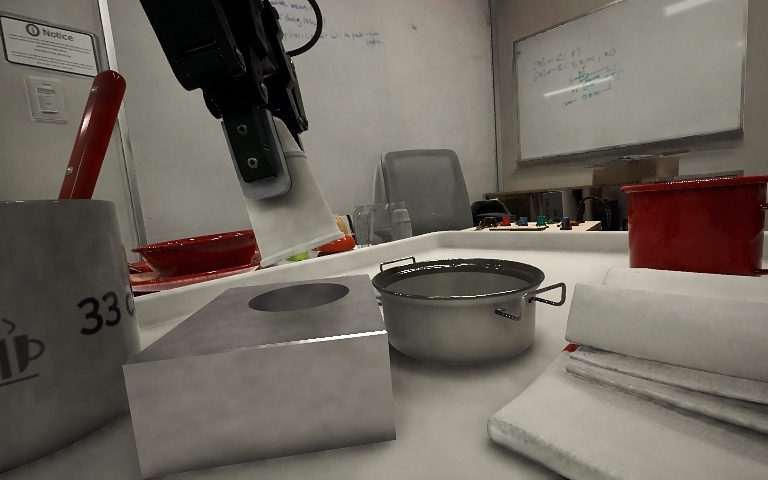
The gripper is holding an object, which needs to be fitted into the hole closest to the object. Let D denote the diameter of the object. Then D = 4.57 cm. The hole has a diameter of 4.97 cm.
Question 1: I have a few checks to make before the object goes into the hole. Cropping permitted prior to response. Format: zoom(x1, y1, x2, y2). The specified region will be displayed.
zoom(180, 160, 410, 390)
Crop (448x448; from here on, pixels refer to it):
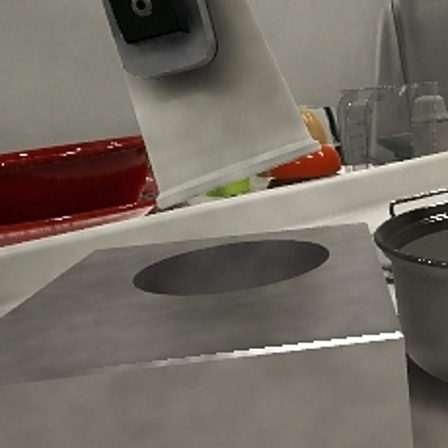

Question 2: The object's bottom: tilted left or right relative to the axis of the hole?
right

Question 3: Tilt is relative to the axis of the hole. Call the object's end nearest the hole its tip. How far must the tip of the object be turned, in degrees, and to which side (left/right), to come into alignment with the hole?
14 degrees, left

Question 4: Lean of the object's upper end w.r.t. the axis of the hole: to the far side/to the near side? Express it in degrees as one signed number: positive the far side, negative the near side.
7

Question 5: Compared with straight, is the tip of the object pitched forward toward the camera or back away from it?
The tip is pitched forward toward the camera.

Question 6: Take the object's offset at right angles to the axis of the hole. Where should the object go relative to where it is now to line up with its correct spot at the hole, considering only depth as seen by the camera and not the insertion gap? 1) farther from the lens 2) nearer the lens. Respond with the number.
2

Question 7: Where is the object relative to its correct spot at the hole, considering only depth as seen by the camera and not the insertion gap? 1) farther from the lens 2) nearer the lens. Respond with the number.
1

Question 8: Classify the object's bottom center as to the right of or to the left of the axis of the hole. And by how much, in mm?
4.6 mm right

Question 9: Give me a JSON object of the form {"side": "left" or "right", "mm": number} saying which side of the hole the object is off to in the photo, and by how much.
{"side": "right", "mm": 4.6}

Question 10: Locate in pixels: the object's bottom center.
[243, 179]

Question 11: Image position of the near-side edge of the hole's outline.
[236, 291]

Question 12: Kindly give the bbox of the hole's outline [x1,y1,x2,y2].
[132, 239, 329, 295]

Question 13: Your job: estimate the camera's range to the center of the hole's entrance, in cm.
18.1 cm

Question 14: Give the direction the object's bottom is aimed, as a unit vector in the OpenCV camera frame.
[0.35, 0.94, 0.05]

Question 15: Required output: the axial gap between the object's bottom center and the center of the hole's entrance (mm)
20.7

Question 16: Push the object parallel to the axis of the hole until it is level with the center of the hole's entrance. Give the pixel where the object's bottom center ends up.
[251, 253]

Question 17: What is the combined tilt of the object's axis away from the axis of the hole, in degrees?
16
